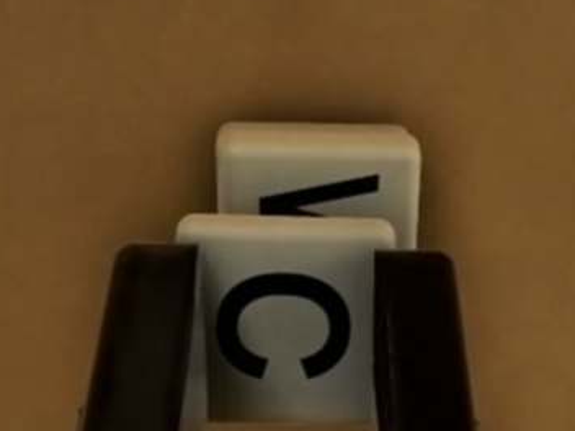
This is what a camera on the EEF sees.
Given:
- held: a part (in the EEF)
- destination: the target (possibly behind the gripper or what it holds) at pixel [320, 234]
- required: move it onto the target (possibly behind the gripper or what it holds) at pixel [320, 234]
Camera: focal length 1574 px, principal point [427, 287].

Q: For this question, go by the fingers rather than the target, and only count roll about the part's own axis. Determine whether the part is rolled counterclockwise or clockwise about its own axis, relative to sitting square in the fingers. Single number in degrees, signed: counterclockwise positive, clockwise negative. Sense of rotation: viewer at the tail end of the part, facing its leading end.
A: -1
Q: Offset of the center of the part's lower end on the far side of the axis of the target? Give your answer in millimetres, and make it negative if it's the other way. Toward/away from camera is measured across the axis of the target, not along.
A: 0
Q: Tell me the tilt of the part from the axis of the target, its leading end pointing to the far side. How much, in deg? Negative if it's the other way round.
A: 12
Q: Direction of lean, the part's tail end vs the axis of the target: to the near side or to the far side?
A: near side
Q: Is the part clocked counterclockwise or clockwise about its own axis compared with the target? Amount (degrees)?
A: clockwise, 1°
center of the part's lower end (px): [285, 312]
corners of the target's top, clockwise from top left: [219, 146], [422, 150], [413, 316], [223, 313]
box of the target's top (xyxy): [219, 146, 422, 316]
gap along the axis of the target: 13 mm
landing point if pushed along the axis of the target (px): [288, 233]
